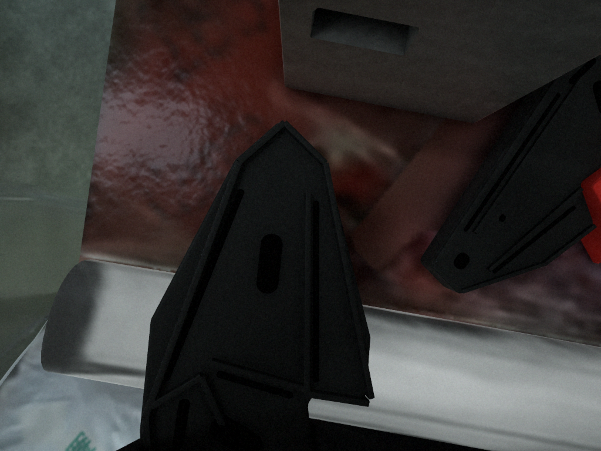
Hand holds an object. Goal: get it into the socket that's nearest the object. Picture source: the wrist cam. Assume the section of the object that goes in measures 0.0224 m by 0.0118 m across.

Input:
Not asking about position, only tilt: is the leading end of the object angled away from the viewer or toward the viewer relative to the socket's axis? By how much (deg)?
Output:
4° away
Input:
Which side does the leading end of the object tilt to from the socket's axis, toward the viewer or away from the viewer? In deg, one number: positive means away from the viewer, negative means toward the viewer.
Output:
4
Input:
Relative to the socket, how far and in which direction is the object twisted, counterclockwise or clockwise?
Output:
It's twisted 10° clockwise.
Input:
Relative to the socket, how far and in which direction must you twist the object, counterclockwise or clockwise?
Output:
Twist it 10° counterclockwise.
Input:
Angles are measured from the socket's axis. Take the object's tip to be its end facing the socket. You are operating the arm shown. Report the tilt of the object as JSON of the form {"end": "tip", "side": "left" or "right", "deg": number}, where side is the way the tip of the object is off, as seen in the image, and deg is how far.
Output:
{"end": "tip", "side": "left", "deg": 6}
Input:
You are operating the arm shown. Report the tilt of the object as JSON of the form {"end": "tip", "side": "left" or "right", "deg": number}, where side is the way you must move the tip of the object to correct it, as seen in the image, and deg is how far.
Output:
{"end": "tip", "side": "right", "deg": 6}
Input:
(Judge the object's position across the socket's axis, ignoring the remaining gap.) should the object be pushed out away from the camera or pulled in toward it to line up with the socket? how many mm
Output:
pushed out away from the camera, 3 mm
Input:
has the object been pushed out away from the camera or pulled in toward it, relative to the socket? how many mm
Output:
pulled in toward the camera, 3 mm
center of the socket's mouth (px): (361, 33)
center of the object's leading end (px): (281, 127)
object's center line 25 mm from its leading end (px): (272, 243)
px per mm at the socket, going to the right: 4.4
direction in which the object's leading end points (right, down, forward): [0.08, -1.00, 0.05]
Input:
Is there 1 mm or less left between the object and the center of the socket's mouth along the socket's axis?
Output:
no
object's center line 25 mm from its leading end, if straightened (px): (260, 241)
